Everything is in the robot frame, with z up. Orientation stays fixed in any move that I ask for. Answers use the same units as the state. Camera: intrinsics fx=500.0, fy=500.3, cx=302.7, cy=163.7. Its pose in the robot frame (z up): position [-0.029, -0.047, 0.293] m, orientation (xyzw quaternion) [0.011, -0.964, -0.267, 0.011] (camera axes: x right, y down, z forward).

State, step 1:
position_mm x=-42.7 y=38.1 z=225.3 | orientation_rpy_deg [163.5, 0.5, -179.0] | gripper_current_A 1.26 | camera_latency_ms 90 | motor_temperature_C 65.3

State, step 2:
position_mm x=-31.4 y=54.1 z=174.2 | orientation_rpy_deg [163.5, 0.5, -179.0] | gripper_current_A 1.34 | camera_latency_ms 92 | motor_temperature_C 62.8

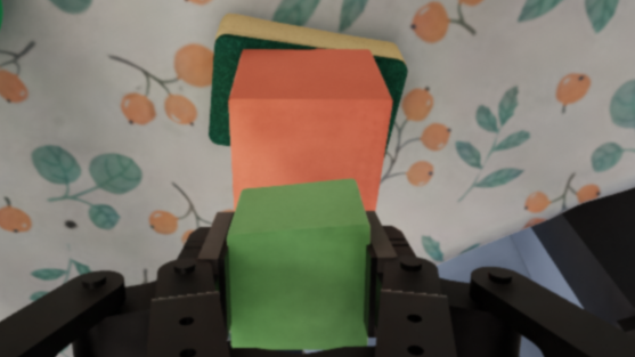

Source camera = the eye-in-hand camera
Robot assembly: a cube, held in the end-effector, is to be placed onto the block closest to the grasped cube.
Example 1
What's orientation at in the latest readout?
[163.5, 0.5, -179.0]
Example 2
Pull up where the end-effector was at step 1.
x=-42.7 y=38.1 z=225.3
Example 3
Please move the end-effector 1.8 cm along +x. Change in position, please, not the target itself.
x=18.0 y=0.0 z=0.0
